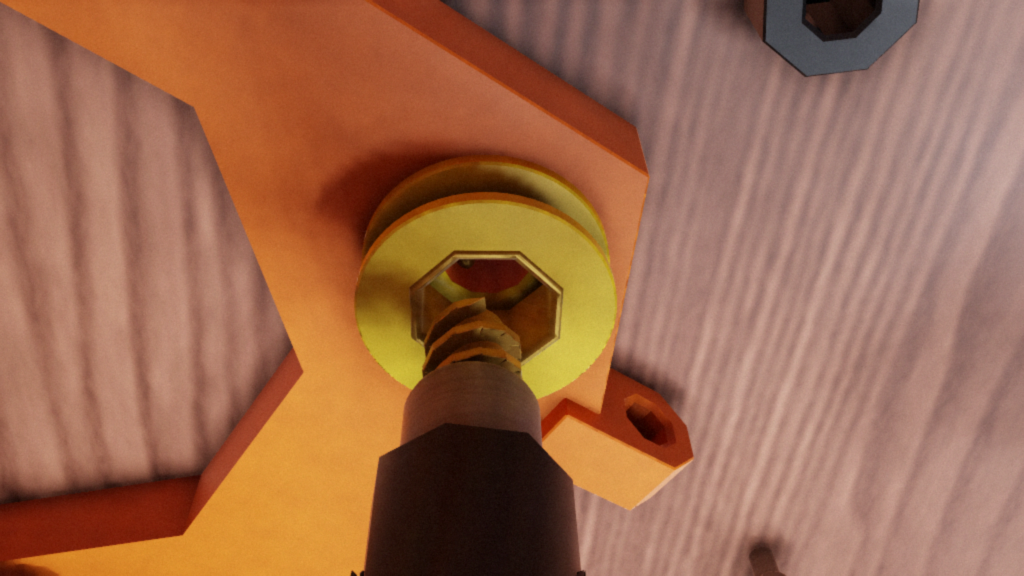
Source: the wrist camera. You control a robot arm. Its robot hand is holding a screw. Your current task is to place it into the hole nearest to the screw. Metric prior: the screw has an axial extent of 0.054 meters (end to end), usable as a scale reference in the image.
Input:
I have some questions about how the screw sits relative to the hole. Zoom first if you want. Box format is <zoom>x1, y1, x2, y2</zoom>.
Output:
<zoom>320, 176, 720, 576</zoom>
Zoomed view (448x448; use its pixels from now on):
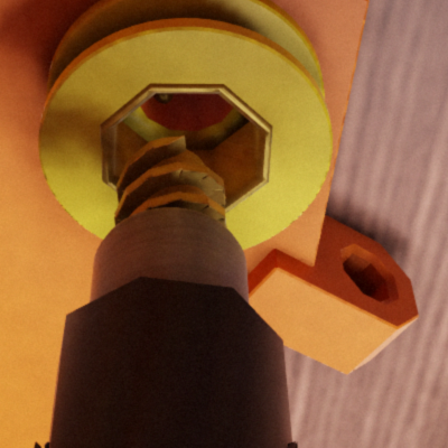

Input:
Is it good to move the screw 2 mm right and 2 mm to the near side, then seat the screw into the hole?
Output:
Yes. It's already straight, so go ahead.

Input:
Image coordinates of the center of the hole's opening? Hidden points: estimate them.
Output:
(185, 155)

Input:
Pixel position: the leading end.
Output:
(171, 172)

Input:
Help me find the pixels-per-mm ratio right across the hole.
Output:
8.7

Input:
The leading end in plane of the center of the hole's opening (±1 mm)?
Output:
Yes

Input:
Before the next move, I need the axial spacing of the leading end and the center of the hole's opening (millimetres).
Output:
1

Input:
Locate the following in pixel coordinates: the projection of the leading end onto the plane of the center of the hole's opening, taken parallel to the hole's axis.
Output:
(171, 168)

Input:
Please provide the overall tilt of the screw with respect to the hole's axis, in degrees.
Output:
0
